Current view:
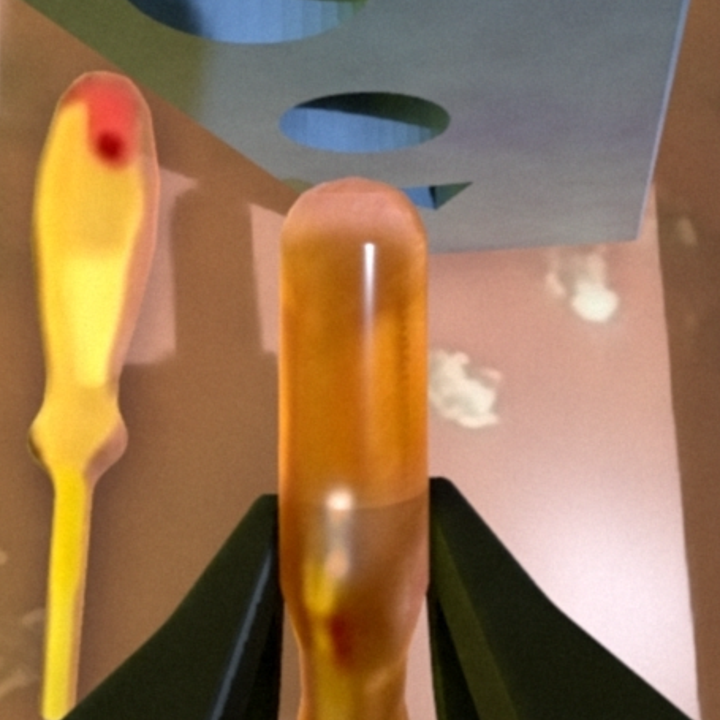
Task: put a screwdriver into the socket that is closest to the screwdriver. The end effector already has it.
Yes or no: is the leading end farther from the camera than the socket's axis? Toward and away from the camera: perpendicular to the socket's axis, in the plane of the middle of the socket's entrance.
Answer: no
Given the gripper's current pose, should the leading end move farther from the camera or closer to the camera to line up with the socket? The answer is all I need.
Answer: farther
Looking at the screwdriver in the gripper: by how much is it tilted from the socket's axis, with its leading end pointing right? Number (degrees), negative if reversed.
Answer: +1
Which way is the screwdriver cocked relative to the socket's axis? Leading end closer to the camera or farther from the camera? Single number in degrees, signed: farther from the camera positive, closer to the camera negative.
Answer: -16
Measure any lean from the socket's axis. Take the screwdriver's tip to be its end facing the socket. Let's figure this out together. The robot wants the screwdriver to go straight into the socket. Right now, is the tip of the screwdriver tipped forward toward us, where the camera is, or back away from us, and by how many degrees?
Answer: Forward toward us, 16 degrees.
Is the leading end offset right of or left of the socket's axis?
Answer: left
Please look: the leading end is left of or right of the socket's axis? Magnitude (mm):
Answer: left, 1.5 mm
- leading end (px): (353, 176)
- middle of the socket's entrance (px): (364, 125)
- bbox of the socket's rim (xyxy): [278, 91, 450, 152]
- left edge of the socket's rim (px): (279, 127)
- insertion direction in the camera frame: [0.00, -0.98, 0.19]
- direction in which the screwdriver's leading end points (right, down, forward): [0.00, -1.00, -0.08]
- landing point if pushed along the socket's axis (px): (352, 119)
